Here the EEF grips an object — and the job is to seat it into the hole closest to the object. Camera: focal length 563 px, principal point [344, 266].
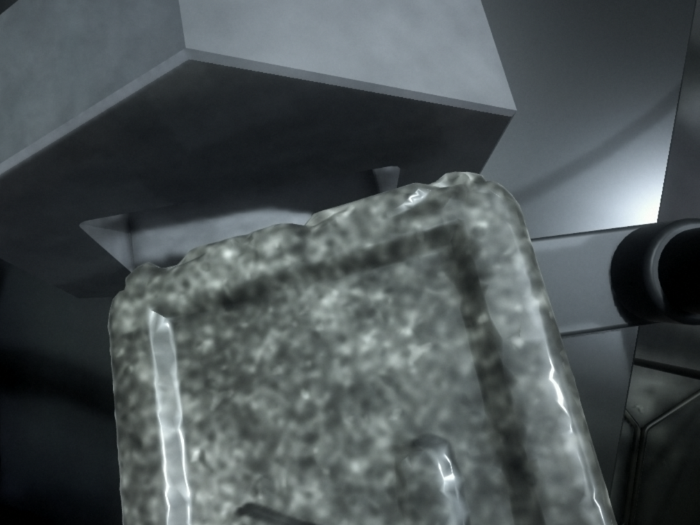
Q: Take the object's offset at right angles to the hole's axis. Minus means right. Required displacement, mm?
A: 10 mm
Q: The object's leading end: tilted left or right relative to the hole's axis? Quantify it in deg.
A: 0.0°
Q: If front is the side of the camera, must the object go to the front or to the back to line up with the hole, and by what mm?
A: To the back, 21 mm.
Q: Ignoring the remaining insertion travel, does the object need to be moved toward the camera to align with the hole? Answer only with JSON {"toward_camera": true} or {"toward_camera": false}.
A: {"toward_camera": false}
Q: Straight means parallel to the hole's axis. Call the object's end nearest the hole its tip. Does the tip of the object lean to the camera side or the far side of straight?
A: It leans to the far side, by 1.8°.
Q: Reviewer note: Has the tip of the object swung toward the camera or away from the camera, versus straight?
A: The tip has swung 1.8° away from the camera.
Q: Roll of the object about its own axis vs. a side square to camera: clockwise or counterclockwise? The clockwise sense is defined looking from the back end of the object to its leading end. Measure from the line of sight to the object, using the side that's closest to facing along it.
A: counterclockwise
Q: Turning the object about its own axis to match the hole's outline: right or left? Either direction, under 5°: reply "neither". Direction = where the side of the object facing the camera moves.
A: right
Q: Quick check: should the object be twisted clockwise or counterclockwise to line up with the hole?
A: clockwise
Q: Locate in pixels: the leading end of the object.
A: [318, 242]
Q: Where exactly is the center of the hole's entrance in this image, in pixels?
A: [253, 225]
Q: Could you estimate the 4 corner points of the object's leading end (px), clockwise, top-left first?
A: [117, 261], [467, 150], [479, 227], [222, 301]
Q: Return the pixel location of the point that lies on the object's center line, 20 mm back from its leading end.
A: [348, 385]
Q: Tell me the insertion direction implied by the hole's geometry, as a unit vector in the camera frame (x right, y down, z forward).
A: [-0.20, -0.94, 0.27]
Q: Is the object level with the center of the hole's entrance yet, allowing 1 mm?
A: no
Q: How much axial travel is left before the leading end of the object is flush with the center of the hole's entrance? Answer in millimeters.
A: 12 mm
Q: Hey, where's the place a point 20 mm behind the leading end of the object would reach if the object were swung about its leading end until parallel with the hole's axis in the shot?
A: [348, 386]
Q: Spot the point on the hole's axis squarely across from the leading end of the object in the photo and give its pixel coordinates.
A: [264, 291]
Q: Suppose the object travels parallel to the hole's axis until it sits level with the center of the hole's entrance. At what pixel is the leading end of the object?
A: [302, 162]
